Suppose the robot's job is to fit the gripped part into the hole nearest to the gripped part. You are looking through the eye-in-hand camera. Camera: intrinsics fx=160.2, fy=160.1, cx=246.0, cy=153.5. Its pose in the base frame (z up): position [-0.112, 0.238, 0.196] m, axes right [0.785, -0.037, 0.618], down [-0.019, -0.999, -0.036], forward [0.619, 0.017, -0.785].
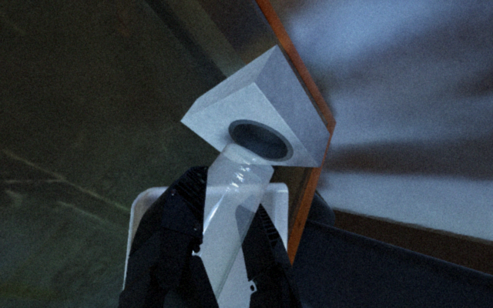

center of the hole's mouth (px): [259, 143]

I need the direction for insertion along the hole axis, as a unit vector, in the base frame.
[0.57, 0.82, 0.00]
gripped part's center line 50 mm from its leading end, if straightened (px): [225, 209]

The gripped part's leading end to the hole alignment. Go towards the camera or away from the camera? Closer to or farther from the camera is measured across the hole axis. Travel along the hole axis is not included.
towards

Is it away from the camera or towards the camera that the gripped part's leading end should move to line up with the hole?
towards
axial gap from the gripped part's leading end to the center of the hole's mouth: 15 mm
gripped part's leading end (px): [250, 157]

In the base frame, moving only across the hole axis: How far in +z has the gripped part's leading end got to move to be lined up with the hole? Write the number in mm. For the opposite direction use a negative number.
4
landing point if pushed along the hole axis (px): [256, 144]

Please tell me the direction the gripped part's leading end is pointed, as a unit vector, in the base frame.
[0.54, 0.82, 0.17]

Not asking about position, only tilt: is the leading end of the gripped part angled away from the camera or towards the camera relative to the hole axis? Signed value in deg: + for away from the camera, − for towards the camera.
-9
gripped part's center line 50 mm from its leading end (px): [221, 206]

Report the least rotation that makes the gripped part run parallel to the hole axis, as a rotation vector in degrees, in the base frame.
[-8, 5, -1]
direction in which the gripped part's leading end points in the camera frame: [0.50, -0.84, 0.22]
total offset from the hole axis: 4 mm
